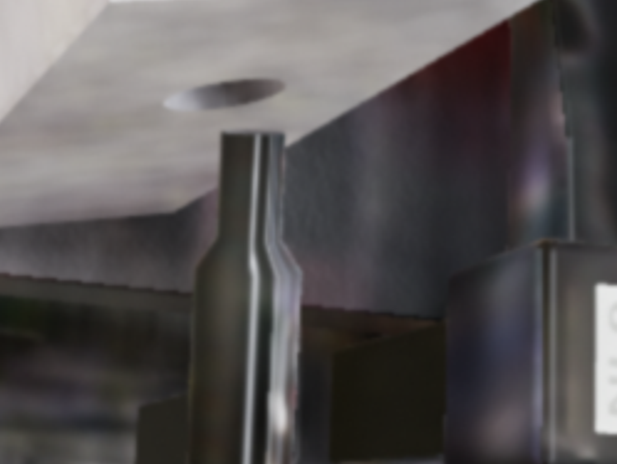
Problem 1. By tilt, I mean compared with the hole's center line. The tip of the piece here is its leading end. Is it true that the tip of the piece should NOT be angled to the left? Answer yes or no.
no

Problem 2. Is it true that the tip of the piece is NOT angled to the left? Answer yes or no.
yes

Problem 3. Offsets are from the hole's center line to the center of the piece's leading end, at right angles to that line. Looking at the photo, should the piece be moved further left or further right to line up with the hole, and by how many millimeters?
Further left, 2 mm

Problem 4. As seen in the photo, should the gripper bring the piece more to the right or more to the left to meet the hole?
It should bring it more to the left.

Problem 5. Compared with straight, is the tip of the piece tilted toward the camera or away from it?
The tip is tilted 15° toward the camera.

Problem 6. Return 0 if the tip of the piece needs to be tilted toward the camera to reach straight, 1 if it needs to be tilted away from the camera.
1
